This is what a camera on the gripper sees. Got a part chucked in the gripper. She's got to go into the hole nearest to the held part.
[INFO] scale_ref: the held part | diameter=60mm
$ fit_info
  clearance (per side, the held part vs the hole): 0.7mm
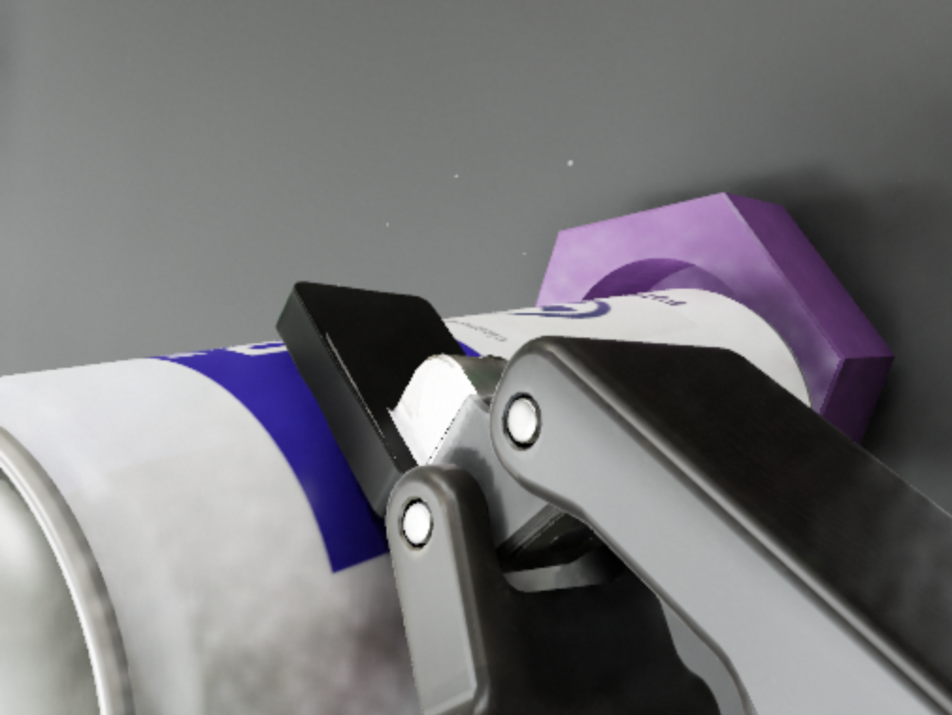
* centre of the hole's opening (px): (655, 382)
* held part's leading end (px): (698, 415)
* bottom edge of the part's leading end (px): (716, 537)
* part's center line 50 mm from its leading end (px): (579, 457)
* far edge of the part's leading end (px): (595, 424)
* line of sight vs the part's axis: 29 deg
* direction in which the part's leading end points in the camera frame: [0.53, -0.10, 0.84]
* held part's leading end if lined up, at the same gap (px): (642, 383)
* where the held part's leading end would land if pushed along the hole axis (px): (711, 414)

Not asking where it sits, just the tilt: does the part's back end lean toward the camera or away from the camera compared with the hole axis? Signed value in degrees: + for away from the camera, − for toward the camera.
-1

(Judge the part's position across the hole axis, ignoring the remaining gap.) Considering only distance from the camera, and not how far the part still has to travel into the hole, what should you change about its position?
Move it farther from the camera

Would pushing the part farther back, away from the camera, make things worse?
No

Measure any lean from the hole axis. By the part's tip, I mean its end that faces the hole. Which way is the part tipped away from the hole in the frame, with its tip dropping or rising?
rising

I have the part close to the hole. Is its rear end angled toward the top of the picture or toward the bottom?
Bottom
